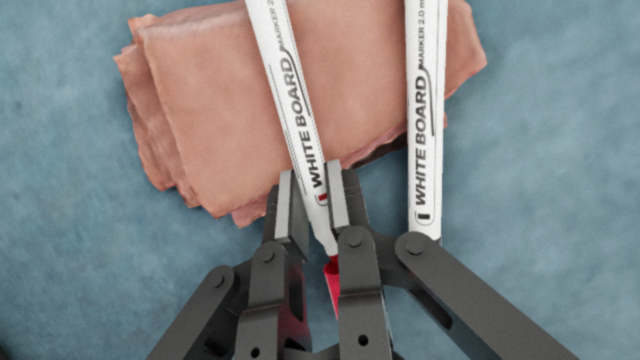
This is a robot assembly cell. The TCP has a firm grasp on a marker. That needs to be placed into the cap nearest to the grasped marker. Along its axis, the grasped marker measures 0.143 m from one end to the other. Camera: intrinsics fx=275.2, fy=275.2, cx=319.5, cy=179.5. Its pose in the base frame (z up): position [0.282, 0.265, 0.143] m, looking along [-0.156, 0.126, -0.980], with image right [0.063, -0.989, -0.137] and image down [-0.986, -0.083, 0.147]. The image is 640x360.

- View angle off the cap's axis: 57°
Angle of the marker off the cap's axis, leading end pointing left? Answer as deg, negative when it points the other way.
1
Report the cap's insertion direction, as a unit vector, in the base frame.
[-0.94, -0.30, -0.16]
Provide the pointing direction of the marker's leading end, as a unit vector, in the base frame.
[-0.94, -0.28, -0.17]
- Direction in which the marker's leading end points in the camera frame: [0.24, 0.93, 0.28]
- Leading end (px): (335, 262)
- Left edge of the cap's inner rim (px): (324, 270)
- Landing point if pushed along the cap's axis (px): (336, 264)
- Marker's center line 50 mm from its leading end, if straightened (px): (308, 169)
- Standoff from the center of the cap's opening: 1 mm
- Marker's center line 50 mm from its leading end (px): (310, 169)
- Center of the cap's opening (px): (337, 266)
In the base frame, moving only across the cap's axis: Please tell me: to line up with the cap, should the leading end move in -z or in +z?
+z
